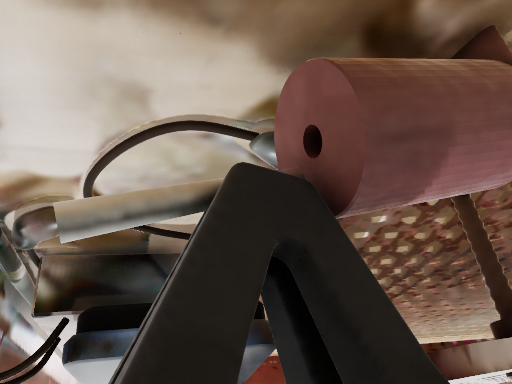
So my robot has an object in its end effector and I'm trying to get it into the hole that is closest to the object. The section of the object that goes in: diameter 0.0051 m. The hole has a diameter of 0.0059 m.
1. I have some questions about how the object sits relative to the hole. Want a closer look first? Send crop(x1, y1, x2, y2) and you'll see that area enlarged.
crop(90, 30, 350, 290)
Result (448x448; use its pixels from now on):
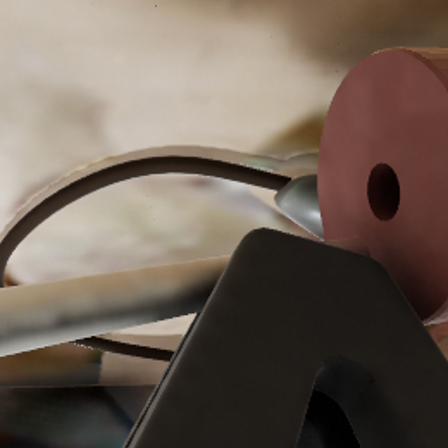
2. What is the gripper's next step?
Swing the object's back end 2° up in the image, pivoting on its leading end. Move the object 6 mm up in the image and 3 mm towards the camera. Then guide it straight in.
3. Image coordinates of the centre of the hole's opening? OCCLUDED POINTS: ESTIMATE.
(383, 192)
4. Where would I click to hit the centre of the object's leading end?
(359, 256)
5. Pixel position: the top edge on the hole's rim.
(380, 162)
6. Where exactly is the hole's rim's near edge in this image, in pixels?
(400, 189)
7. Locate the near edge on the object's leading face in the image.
(370, 255)
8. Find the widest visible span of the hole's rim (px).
58 px
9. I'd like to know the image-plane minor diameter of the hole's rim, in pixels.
33 px
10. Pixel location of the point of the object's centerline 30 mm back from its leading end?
(65, 310)
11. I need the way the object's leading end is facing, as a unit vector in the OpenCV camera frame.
[0.89, -0.17, 0.43]
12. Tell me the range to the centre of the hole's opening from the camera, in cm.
7.4 cm
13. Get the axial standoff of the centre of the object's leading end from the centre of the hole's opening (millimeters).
2 mm
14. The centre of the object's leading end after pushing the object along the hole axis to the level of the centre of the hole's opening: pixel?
(375, 254)
